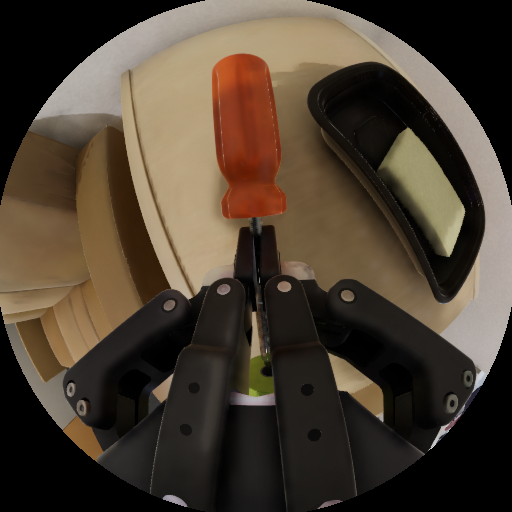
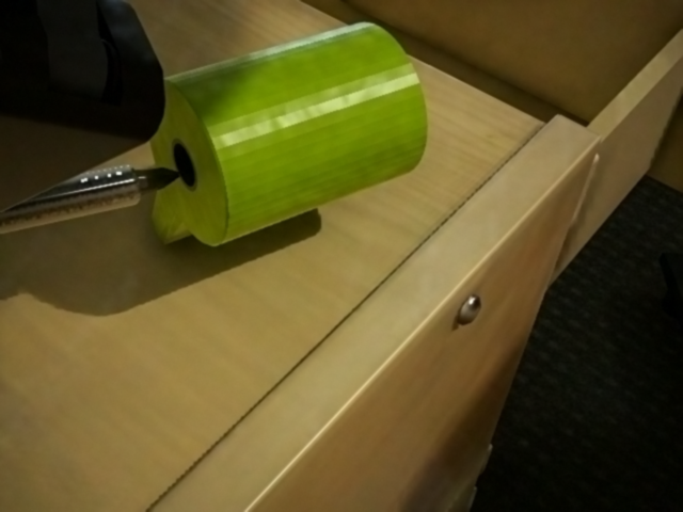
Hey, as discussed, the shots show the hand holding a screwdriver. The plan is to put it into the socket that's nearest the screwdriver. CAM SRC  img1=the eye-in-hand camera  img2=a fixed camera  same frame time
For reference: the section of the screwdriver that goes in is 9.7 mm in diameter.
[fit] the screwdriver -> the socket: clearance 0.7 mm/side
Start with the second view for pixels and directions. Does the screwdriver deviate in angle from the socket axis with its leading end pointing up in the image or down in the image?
down
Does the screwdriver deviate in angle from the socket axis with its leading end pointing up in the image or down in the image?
down
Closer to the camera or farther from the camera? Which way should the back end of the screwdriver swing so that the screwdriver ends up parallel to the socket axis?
farther
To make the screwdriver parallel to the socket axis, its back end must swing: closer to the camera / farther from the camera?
farther
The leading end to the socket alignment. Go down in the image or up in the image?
up
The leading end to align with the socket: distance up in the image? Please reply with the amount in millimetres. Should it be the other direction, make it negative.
1.8
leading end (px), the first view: x=269, y=367
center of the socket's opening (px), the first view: x=269, y=370
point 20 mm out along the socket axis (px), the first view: x=268, y=350
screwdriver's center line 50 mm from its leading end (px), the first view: x=264, y=312
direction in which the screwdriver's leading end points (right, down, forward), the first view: [0.10, 0.95, 0.29]
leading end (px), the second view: x=178, y=174
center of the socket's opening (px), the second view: x=184, y=165
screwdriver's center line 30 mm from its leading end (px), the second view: x=60, y=198
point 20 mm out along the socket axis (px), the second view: x=106, y=190
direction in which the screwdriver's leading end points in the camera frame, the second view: [0.80, -0.23, 0.56]
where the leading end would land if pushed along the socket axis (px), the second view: x=185, y=172
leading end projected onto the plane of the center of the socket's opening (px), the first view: x=269, y=368
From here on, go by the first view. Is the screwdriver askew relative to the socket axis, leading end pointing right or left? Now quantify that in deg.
right, 1°
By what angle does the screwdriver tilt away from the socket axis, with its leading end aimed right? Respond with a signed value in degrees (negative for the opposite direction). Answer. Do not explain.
1
